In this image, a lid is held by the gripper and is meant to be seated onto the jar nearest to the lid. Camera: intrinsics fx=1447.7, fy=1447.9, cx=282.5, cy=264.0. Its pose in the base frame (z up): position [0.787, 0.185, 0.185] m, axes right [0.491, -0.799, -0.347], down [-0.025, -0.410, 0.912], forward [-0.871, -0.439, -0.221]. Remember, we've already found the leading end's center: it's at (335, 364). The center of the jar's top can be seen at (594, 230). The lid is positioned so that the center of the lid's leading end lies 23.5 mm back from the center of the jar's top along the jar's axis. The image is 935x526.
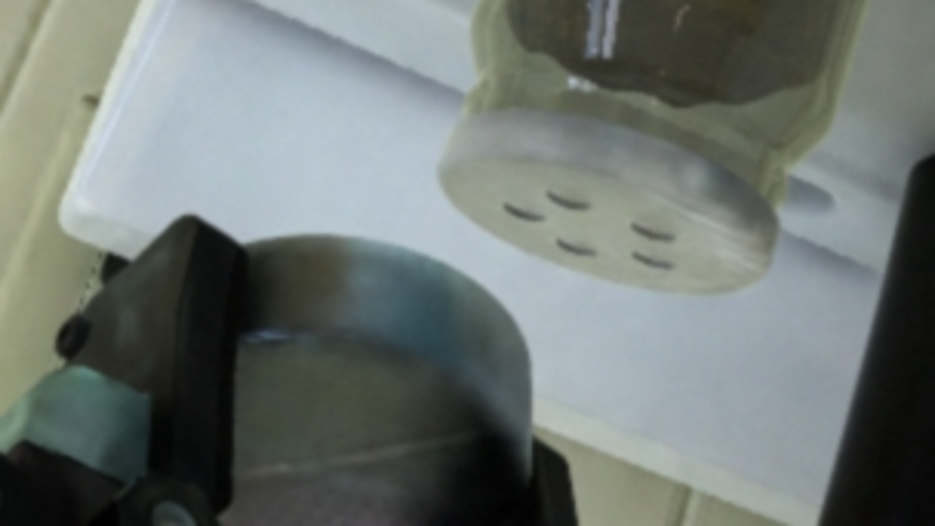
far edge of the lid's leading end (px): (328, 472)
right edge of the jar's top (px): (761, 286)
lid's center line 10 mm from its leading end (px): (327, 435)
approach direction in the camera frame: [0.35, -0.91, 0.22]
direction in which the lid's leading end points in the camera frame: [0.11, -0.74, 0.66]
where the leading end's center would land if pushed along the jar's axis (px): (402, 180)
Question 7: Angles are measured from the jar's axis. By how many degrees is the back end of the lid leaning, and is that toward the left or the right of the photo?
13°, toward the right.
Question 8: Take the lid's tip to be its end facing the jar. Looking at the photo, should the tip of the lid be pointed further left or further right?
It should be pointed further right.
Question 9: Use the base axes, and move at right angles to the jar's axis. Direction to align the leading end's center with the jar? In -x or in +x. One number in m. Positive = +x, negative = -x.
0.0169
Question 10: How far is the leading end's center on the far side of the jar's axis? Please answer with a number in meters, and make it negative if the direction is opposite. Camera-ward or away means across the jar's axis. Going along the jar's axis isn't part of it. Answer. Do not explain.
0.0050
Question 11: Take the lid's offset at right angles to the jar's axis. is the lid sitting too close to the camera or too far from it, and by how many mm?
too far from the camera, 5.0 mm
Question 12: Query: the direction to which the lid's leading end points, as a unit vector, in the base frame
[-0.51, -0.08, -0.86]
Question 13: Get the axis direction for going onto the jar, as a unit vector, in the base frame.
[0.00, 0.00, -1.00]
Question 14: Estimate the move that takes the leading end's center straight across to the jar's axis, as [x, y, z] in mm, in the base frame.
[16.9, -16.1, 0.0]
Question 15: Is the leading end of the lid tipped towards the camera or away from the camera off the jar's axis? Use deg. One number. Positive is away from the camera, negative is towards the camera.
28
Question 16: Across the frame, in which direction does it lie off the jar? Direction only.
left
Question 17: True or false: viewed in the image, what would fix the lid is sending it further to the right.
True
